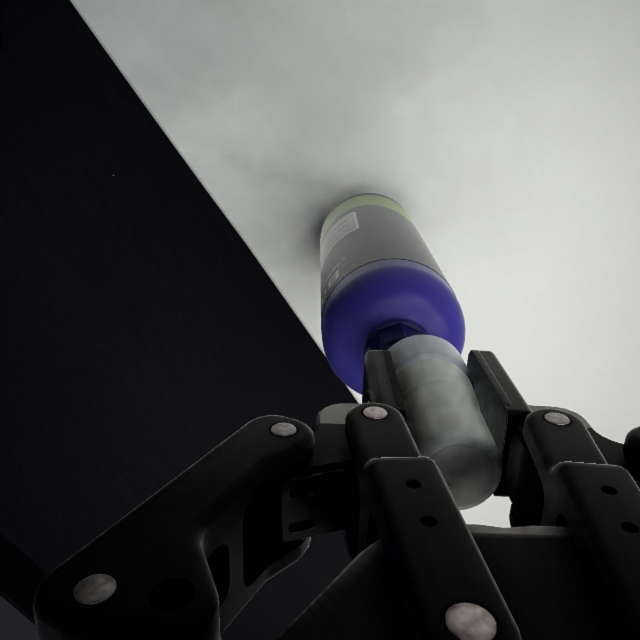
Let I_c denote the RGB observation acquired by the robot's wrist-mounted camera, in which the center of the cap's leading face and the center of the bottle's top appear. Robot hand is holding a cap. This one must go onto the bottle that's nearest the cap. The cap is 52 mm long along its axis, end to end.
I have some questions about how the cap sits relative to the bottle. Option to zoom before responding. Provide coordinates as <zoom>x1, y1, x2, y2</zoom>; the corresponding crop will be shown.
<zoom>260, 230, 560, 530</zoom>
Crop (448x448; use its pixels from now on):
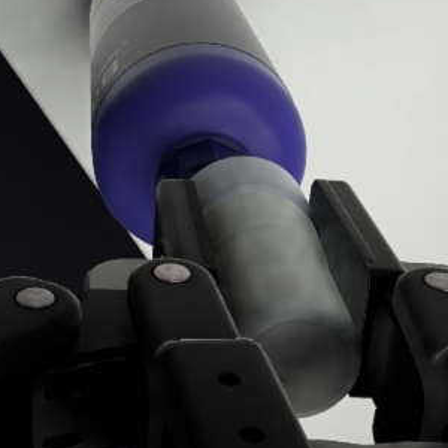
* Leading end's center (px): (239, 216)
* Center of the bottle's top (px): (211, 202)
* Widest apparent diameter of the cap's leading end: 133 px
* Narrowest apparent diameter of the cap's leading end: 119 px
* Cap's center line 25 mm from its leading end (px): (263, 278)
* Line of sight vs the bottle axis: 27 deg
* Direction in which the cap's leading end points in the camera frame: [0.00, -0.32, 0.95]
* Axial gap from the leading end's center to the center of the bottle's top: 15.4 mm
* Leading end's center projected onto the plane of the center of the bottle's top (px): (228, 182)

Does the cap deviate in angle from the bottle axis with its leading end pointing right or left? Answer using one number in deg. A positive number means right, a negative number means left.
-1

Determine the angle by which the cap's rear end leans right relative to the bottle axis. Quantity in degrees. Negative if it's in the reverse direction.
1

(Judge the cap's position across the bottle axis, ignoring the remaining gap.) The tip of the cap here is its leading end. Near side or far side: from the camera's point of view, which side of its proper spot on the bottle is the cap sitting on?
Near side

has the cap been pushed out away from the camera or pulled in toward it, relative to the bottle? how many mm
pulled in toward the camera, 3.4 mm

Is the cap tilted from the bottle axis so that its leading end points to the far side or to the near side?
Far side

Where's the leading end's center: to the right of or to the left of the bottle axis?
Right

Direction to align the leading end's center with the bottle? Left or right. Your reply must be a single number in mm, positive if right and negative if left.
-4.4
